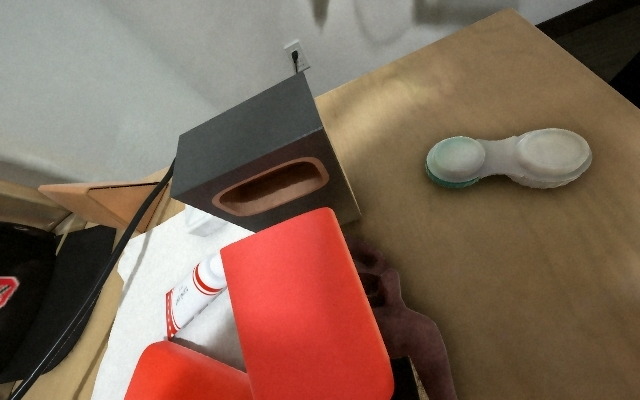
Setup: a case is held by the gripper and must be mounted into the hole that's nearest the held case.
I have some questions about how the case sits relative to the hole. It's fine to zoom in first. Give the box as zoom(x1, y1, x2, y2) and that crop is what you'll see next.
zoom(50, 10, 440, 400)
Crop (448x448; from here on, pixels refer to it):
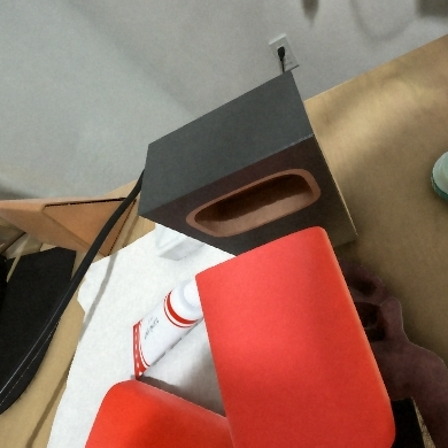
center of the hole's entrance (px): [255, 207]
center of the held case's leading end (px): [262, 252]
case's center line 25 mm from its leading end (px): [287, 336]
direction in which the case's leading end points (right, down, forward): [-0.34, -0.91, 0.24]
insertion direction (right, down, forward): [-0.23, -0.84, 0.48]
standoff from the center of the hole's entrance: 20 mm
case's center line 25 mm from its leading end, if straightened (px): [274, 342]
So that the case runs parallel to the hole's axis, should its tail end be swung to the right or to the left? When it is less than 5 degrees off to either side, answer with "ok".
left
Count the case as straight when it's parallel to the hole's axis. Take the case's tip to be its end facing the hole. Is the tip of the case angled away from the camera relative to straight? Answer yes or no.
no
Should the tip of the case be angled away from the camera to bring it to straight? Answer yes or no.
yes
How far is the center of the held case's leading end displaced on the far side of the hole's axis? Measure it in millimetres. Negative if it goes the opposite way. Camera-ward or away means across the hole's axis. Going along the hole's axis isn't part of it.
-4
